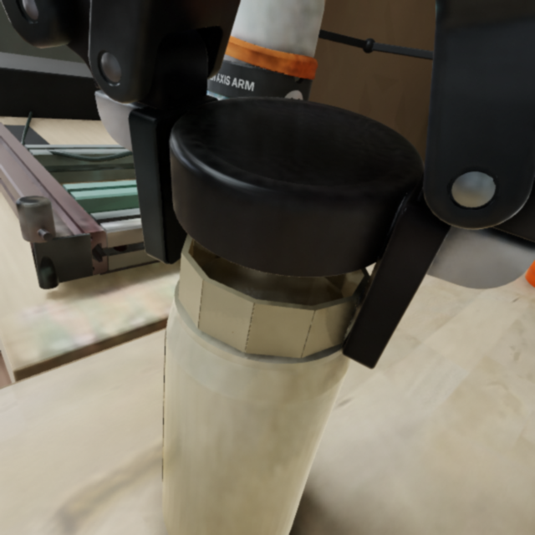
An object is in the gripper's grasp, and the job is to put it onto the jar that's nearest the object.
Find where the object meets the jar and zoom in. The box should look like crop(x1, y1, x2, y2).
crop(140, 80, 470, 410)
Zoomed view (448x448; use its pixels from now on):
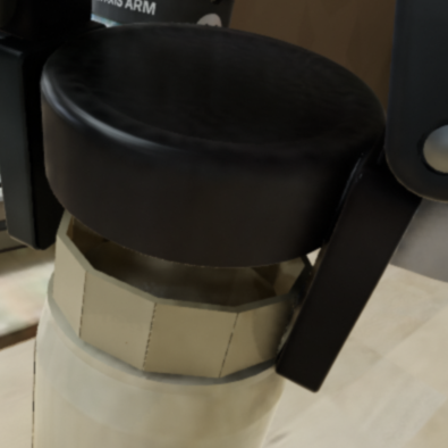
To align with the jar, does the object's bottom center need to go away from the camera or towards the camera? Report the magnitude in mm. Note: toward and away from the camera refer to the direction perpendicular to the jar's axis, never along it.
2.1 mm towards
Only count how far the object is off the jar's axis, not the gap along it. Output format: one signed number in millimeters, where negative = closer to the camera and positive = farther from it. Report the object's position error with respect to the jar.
2.1
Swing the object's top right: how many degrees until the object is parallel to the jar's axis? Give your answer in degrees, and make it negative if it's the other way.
1.4
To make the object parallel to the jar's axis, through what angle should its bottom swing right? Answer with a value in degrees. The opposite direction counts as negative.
-1.4
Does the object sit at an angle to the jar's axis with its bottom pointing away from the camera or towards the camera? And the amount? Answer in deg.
11.0° away
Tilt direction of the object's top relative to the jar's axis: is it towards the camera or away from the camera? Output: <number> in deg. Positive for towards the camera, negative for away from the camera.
11.0
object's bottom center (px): (200,168)
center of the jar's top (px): (186,235)
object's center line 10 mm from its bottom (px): (211,110)
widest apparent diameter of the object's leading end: 309 px
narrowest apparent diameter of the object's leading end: 160 px
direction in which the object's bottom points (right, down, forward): [-0.12, 0.76, 0.64]
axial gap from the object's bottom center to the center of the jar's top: 11.2 mm
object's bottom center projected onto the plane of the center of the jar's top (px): (187,229)
